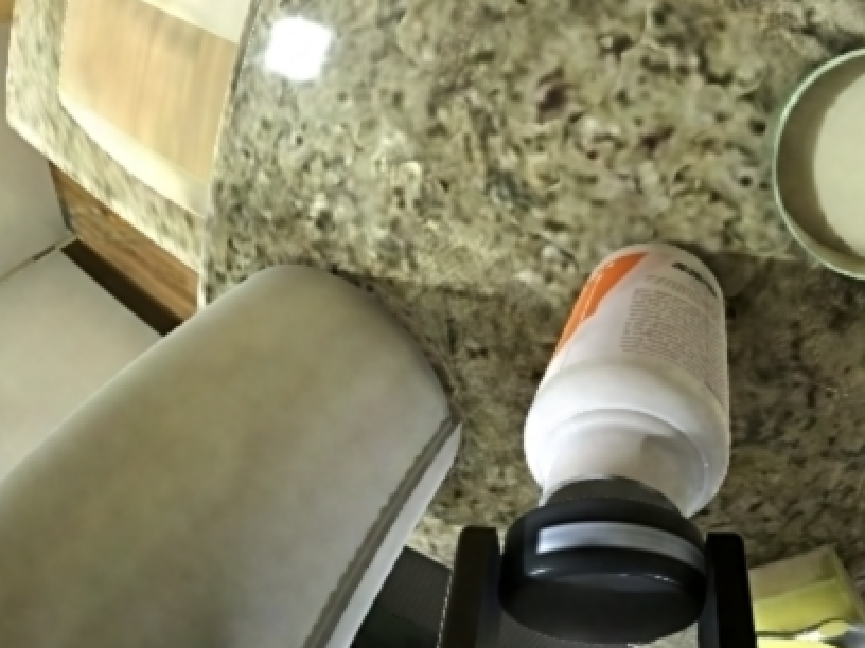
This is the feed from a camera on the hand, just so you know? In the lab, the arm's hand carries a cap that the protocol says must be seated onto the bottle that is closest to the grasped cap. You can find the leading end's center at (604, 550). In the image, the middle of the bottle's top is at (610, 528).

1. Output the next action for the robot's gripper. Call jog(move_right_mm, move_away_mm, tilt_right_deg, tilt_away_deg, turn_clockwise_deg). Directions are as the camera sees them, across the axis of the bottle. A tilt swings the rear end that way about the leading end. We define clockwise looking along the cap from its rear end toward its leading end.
jog(0.3, 0.3, -9, -9, 0)
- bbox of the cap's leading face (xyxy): [505, 495, 704, 590]
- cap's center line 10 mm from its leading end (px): (603, 594)
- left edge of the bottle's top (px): (536, 512)
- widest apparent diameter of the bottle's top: 150 px
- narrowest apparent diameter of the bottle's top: 96 px
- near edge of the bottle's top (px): (620, 475)
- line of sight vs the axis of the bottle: 50°
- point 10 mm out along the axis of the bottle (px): (602, 565)
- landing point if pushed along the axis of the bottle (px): (609, 527)
